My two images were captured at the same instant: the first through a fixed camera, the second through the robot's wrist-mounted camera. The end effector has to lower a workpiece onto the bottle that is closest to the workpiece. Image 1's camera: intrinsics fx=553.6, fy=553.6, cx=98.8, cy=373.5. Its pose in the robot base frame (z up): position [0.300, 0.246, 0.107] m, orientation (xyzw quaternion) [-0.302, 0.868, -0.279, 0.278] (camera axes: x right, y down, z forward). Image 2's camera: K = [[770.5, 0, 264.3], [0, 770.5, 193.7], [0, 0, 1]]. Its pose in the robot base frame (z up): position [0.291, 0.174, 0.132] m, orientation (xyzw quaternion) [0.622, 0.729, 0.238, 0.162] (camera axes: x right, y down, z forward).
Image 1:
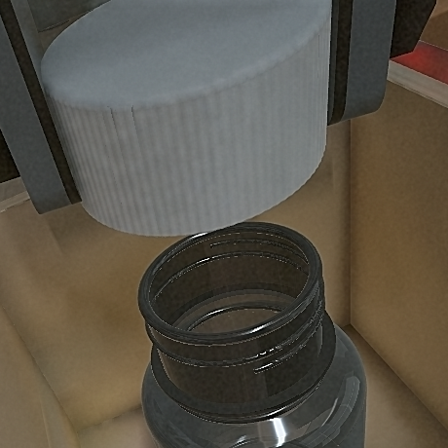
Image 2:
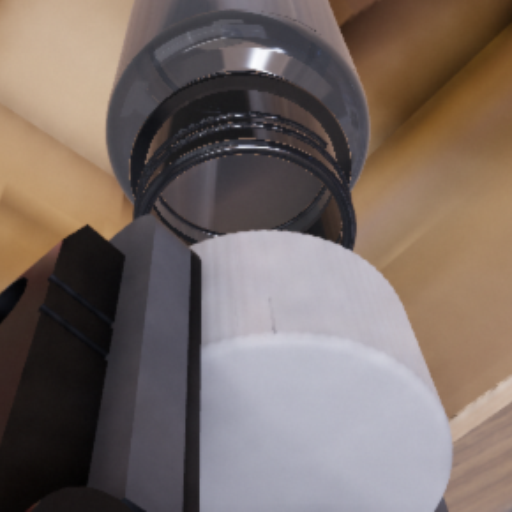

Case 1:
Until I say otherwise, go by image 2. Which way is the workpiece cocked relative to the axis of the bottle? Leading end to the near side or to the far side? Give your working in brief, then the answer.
If it were straight, the workpiece would be seen about 46° from end-on
It's seen about 41° from end-on
Its tail end leans 46 - 41 = 5° to the near side, so its leading end points to the far side
Final answer: Far side

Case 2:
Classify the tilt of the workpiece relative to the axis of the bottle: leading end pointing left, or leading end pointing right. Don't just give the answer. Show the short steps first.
Leading end at (258, 360)
10 mm back along its center line: (266, 421)
If it were straight, that would be at (263, 426)
The difference has a component of 2.9 px right
At about 9.19 px/mm, that's 2.9 / 9.19 = 0.3 mm
Its tail end leans asin(0.3 / 10) = 2° that way, so its leading end points left
Final answer: Left

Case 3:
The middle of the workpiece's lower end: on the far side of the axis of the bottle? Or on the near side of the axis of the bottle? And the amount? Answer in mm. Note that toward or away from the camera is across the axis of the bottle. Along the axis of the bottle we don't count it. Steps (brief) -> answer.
Image 2: leading end at (258, 360), bottle at (245, 241)
Image 1: leading end at (194, 157), bottle at (224, 274)
Let g be the gap along the axis, d the offset away from image 2's camera, and s the offset to the right in image 2
s ≈ 0.7 mm
In image 2 it looks 14.3 mm out along the axis: 0.6 g + 0.8 d = 14.3
In image 1 it looks -0.9 mm across the axis (right is positive): -0.85 d - 0.52 s = -0.9
Solving: g = 23.0 mm, d = 0.6 mm
Final answer: Far side, 0.6 mm
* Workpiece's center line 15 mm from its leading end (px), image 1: (178, 53)
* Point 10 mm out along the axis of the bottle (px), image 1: (214, 227)
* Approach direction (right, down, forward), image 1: [0.31, 0.65, 0.69]
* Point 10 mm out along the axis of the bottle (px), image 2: (248, 286)
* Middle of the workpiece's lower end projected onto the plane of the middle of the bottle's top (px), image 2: (250, 244)
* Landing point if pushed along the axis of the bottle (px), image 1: (219, 276)

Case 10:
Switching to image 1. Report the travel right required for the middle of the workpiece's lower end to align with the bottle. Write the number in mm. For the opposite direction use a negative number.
+0.9

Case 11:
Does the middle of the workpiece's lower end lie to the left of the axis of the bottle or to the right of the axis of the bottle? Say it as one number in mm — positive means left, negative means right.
+0.9
